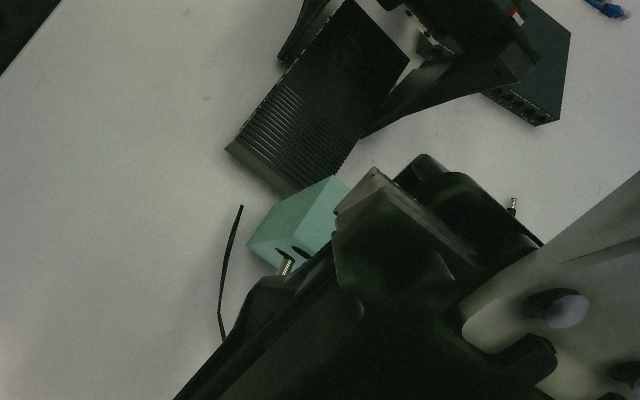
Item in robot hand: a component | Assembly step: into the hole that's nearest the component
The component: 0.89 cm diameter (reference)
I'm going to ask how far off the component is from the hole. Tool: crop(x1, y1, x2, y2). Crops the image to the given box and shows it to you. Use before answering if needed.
crop(240, 210, 340, 310)
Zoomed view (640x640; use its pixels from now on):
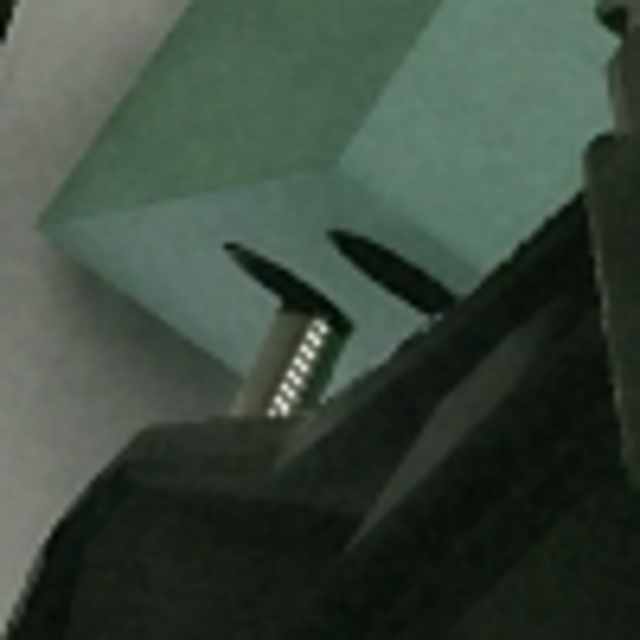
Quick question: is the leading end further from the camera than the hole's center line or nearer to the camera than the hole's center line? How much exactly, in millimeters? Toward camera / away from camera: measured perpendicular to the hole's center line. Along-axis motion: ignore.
Can't tell exactly from this view: probably between 5.0 mm nearer and 5.0 mm further. A closer look or another angle would help.
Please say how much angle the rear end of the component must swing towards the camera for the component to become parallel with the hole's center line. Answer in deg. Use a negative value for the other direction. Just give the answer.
-10
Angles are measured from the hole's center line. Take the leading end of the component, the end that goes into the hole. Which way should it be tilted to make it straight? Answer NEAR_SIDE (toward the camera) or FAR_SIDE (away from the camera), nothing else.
NEAR_SIDE
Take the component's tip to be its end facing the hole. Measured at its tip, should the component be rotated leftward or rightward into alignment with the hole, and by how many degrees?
Rightward, 8°
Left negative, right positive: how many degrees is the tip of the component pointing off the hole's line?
-8°
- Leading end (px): [316, 317]
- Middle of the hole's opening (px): [403, 280]
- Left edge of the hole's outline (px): [337, 238]
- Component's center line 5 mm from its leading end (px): [288, 378]
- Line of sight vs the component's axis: 70 deg
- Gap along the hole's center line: 5.8 mm
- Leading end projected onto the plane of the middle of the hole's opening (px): [359, 250]
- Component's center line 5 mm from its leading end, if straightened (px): [278, 376]
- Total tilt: 13 deg
